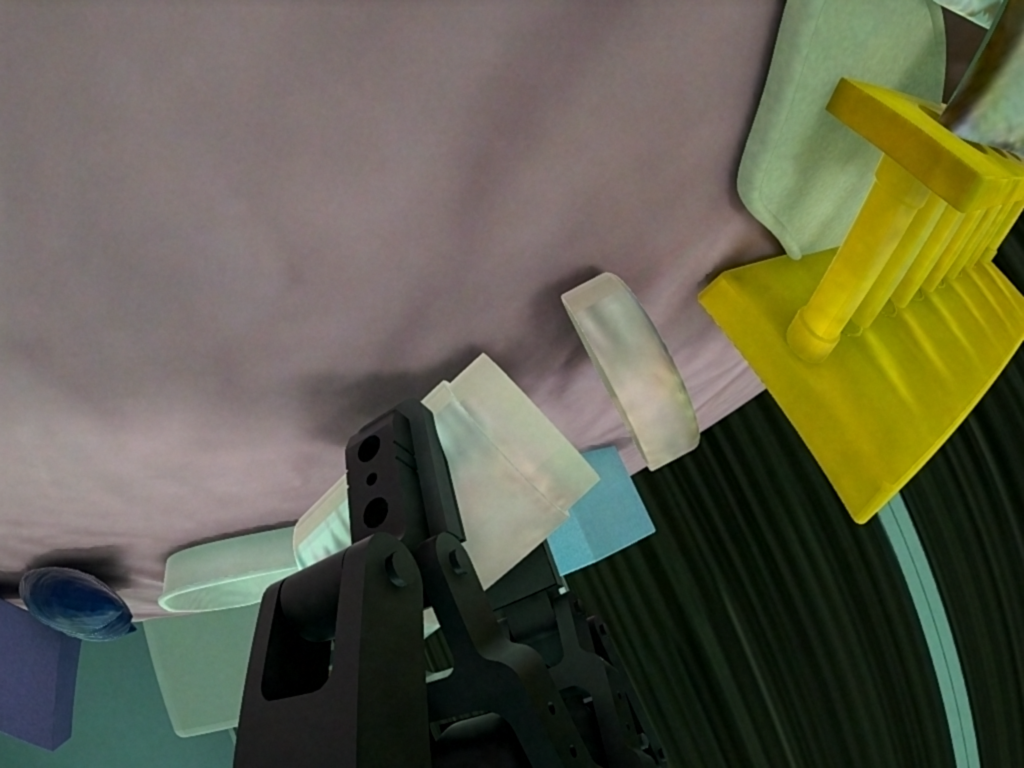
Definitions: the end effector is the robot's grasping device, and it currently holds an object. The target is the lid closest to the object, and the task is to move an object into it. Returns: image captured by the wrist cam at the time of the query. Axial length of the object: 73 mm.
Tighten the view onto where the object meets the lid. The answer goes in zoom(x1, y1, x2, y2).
zoom(400, 190, 710, 500)
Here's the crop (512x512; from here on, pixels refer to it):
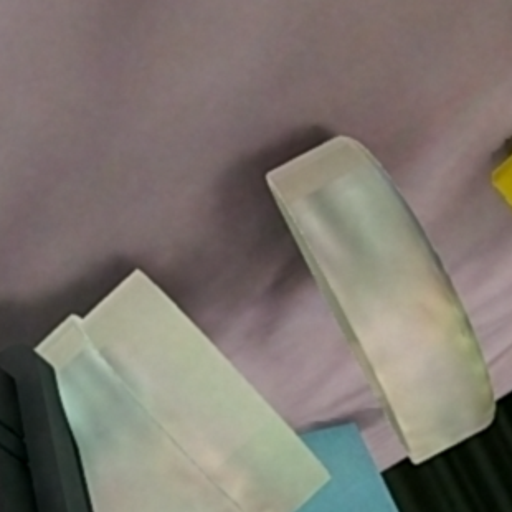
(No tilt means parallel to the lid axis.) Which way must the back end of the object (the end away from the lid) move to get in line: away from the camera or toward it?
Away from the camera
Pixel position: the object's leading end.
x=233, y=373
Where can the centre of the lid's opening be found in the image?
x=340, y=319
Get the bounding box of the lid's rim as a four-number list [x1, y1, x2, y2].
[269, 184, 409, 455]
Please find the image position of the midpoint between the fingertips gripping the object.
x=87, y=475
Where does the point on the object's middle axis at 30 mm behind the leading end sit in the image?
x=100, y=496
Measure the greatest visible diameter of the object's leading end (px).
284 px
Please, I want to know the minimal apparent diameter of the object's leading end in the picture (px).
9 px
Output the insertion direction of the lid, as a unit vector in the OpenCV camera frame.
[0.88, -0.46, -0.15]
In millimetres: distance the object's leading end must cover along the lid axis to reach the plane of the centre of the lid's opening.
19.4 mm
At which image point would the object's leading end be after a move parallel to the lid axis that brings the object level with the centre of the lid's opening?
x=339, y=319
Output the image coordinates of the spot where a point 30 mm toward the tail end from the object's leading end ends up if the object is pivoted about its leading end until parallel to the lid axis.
x=78, y=451
